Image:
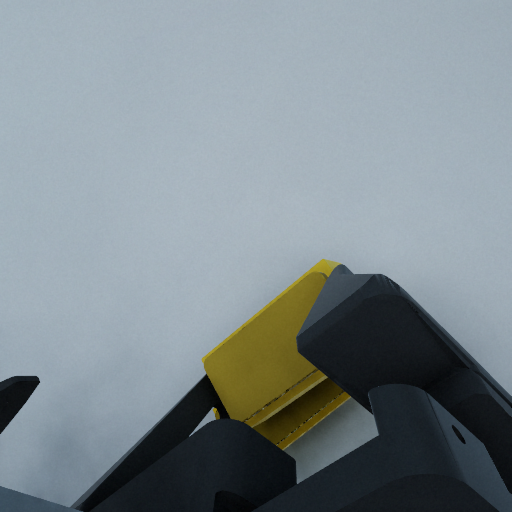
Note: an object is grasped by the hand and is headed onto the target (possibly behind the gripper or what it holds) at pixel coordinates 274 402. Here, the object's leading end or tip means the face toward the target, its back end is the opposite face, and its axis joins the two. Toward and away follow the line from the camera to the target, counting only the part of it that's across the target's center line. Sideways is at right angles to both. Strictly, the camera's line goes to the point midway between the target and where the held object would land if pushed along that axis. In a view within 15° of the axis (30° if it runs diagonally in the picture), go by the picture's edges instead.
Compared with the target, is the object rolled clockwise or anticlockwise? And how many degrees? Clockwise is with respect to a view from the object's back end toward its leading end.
4 degrees clockwise

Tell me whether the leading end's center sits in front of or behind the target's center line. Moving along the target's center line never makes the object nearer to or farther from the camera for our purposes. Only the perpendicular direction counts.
in front

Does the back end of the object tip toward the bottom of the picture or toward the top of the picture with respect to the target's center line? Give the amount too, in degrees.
1 degree down
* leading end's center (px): [301, 343]
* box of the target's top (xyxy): [211, 330, 348, 471]
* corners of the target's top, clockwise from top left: [211, 413], [304, 330], [348, 388], [244, 471]
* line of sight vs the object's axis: 24 degrees
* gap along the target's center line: 2.4 mm
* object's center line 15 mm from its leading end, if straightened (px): [285, 347]
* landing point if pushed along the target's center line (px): [304, 343]
